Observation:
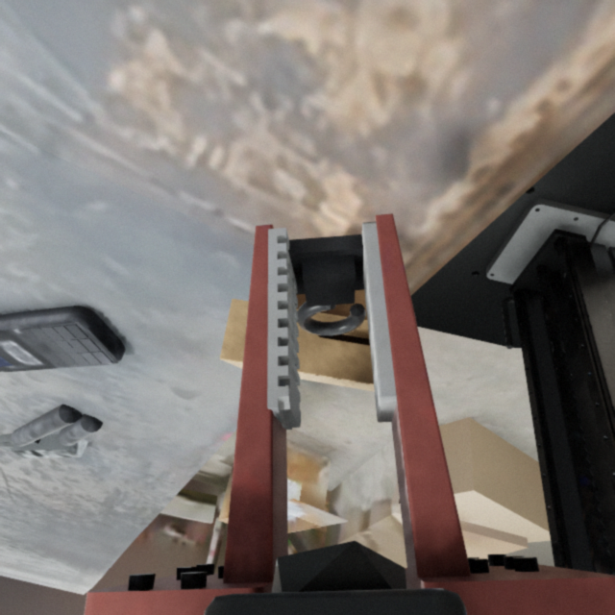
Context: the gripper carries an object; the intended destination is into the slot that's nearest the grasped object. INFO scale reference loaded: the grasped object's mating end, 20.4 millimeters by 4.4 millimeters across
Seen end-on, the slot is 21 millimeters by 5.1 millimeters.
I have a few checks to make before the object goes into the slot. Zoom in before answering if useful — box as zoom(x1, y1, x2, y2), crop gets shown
zoom(250, 220, 410, 380)
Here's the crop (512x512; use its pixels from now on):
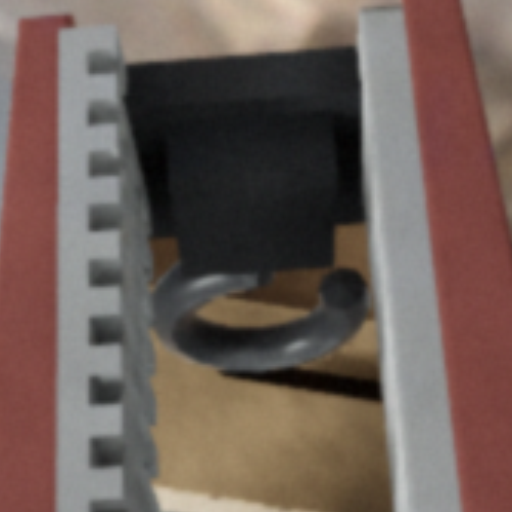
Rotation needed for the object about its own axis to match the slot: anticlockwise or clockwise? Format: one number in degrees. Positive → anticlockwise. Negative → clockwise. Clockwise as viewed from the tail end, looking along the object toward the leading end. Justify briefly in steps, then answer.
Across its leading end, its midline runs from [210, 363] to [311, 356]
Matched to the slot, that would run from [211, 352] to [311, 366]
So it's rolled about 13° anticlockwise
=> -13
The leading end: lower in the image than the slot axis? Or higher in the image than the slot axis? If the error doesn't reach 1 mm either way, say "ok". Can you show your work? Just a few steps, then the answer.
Leading end at [261, 359], slot at [311, 365]
Gap along the axis ≈ 5.2 mm
Pushed straight in, it lands at [260, 367]
Its miss has a component of 2.0 px toward the bottom of the picture
Scale that way ≈ 10.02 px/mm
Offset = 2.0 / 10.02 = 0.2 mm
=> ok
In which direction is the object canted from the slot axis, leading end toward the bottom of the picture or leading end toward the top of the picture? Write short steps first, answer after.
Leading end at [261, 359]
30 mm back along its center line: [251, 188]
If it were straight, that would be at [266, 301]
The difference has a component of 116.4 px toward the top of the picture
At about 12.57 px/mm, that's 116.4 / 12.57 = 9.3 mm
Its tail end leans asin(9.3 / 30) = 18° that way, so its leading end points toward the bottom of the picture
=> Down
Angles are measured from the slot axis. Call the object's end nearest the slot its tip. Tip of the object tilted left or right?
Right
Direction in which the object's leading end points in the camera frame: [0.07, 0.49, 0.87]
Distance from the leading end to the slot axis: 5.1 mm
